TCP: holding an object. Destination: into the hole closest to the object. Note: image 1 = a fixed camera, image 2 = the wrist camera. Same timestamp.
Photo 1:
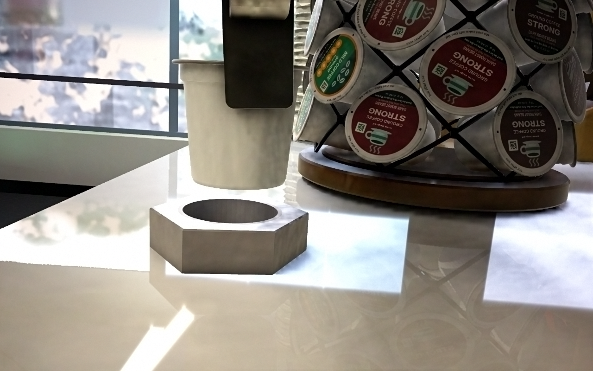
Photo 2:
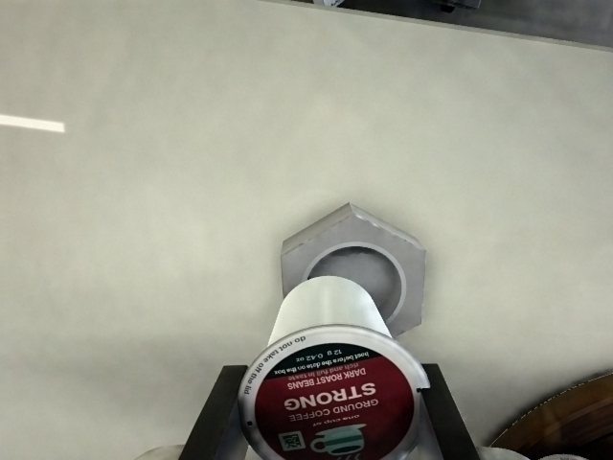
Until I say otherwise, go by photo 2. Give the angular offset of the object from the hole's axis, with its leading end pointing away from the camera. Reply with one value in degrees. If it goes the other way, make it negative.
1
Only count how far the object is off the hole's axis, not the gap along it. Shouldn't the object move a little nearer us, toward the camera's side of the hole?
Yes
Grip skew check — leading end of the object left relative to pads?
yes
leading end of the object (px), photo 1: (239, 181)
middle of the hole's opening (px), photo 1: (230, 209)
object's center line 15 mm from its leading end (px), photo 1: (240, 142)
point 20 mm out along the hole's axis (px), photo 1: (232, 162)
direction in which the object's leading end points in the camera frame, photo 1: [-0.05, 0.98, 0.21]
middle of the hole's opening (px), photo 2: (353, 291)
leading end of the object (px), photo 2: (327, 318)
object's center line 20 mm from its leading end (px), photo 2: (330, 352)
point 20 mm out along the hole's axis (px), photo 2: (359, 318)
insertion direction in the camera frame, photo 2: [0.01, -0.32, 0.95]
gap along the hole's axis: 14.7 mm
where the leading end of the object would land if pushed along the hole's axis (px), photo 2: (325, 298)
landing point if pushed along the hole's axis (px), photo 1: (237, 217)
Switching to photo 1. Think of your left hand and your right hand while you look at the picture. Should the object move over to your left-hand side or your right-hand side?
It should move over to the left-hand side.
